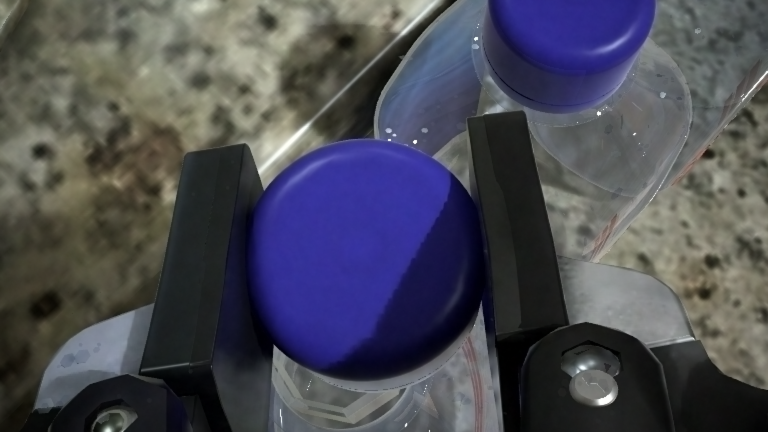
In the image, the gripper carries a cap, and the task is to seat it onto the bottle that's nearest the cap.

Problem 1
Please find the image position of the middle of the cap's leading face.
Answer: (374, 283)

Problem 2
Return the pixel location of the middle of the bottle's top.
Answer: (333, 340)

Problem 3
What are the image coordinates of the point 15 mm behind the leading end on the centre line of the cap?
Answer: (364, 259)

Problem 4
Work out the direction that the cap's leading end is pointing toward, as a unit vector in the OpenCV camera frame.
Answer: [0.06, 0.27, 0.96]

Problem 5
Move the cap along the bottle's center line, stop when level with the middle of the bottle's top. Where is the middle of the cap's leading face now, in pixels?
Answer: (379, 310)

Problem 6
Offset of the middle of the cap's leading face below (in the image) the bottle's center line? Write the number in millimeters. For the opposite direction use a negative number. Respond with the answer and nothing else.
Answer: -4.7

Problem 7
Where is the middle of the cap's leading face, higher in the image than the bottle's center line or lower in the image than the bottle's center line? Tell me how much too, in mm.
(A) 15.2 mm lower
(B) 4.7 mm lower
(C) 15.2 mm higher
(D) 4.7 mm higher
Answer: D

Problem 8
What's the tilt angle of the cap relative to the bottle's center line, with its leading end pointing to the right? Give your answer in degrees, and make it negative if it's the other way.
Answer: 2

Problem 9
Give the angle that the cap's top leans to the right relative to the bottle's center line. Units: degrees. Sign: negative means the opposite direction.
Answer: -2

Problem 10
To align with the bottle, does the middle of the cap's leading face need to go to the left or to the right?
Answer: Left

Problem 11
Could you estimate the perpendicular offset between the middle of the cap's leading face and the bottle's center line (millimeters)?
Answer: 8.6
